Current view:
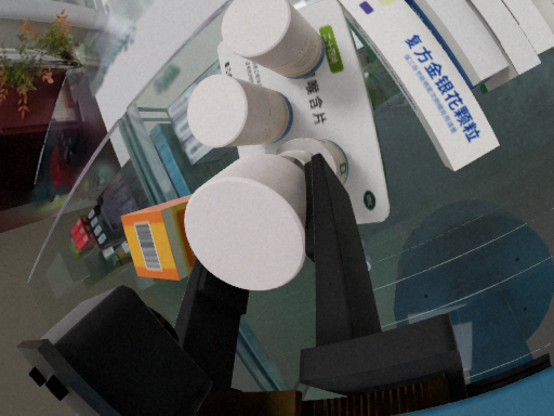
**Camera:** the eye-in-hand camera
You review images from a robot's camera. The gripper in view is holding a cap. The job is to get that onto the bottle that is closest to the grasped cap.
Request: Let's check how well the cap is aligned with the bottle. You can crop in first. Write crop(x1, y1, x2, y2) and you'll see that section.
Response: crop(220, 120, 390, 290)
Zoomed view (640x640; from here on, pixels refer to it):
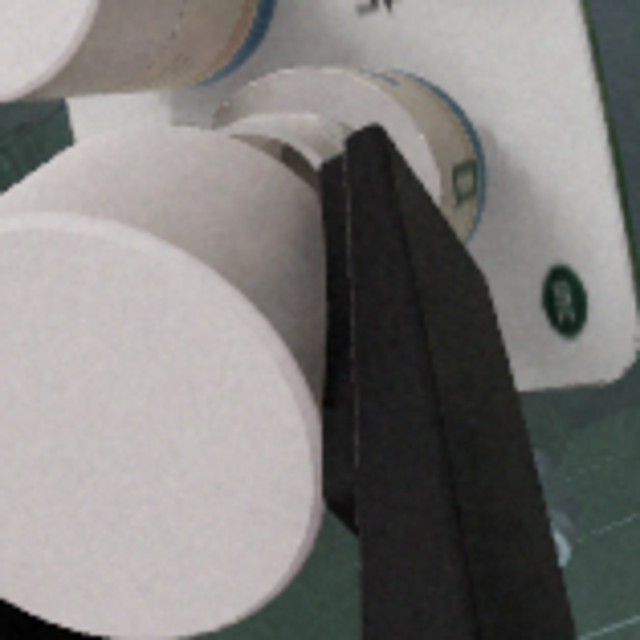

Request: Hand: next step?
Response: Swing the cap's back end 13.6 degrees toward the top of the picture and 2.7 degrees away from the viewer, pivoting on its leading end. Move the cap 6.7 mm toward the top of the picture and 3.5 mm away from the viewer. Then slide it straight on.

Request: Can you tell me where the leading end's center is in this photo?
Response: (176, 318)

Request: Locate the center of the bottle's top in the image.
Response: (250, 223)

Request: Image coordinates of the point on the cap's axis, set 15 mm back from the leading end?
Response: (125, 388)

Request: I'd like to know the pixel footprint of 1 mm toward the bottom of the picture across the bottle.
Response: 7.7

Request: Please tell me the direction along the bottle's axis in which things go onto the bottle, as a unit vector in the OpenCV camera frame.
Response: [0.41, -0.23, 0.88]

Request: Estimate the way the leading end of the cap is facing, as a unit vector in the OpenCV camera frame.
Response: [0.27, -0.42, 0.87]

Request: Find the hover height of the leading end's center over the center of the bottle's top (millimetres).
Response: 33.6

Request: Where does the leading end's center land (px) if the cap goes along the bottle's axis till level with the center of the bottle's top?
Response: (292, 261)

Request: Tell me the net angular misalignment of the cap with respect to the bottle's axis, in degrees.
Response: 13.8
